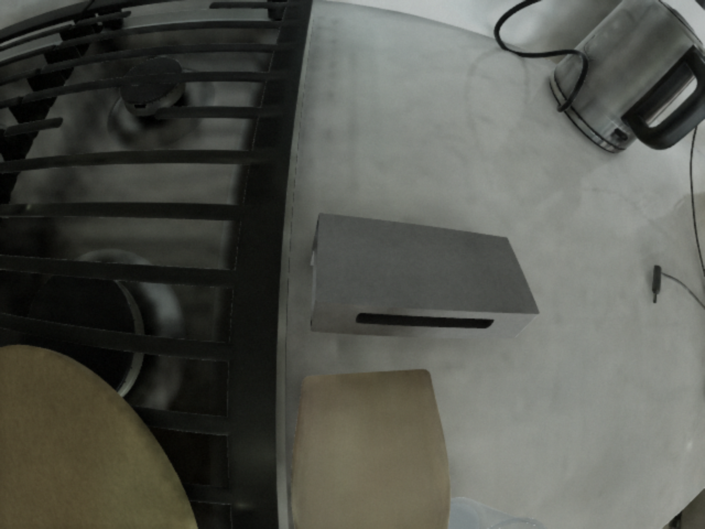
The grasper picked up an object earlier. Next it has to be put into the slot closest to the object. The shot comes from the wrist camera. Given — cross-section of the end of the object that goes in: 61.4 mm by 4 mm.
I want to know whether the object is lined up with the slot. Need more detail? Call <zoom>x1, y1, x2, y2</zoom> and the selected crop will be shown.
<zoom>170, 119, 580, 529</zoom>
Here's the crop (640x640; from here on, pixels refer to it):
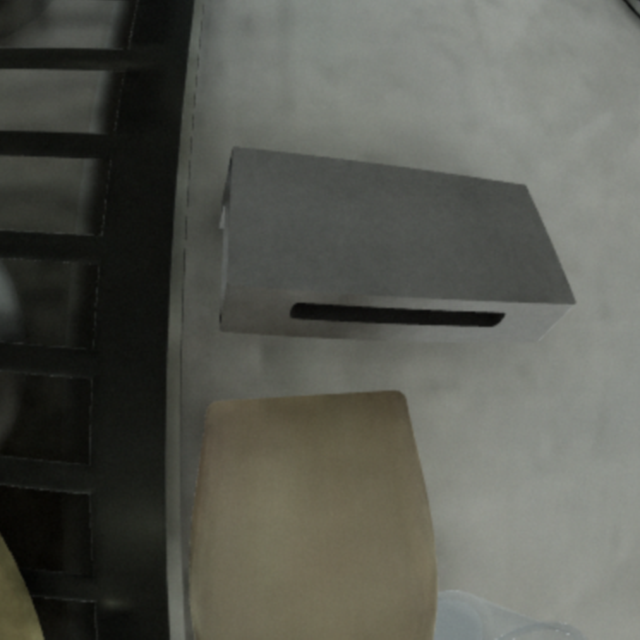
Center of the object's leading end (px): (305, 396)
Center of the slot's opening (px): (404, 316)
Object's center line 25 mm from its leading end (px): (308, 469)
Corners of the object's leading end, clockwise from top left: (215, 397), (395, 386), (395, 392), (216, 403)
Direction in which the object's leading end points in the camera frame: [-0.01, -0.59, 0.80]
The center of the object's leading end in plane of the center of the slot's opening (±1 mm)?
No
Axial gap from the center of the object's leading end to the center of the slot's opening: 12.4 mm
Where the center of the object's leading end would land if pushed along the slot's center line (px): (303, 360)
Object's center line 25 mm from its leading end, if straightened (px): (310, 476)
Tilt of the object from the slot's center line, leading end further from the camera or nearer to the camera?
Further
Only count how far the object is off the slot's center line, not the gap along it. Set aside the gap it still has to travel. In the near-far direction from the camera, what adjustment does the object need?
Move it nearer the camera.
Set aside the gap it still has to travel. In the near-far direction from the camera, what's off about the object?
It's too far from the camera.
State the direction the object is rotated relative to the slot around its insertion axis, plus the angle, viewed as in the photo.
counterclockwise, 15°
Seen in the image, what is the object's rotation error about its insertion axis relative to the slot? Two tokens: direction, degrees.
anticlockwise 15
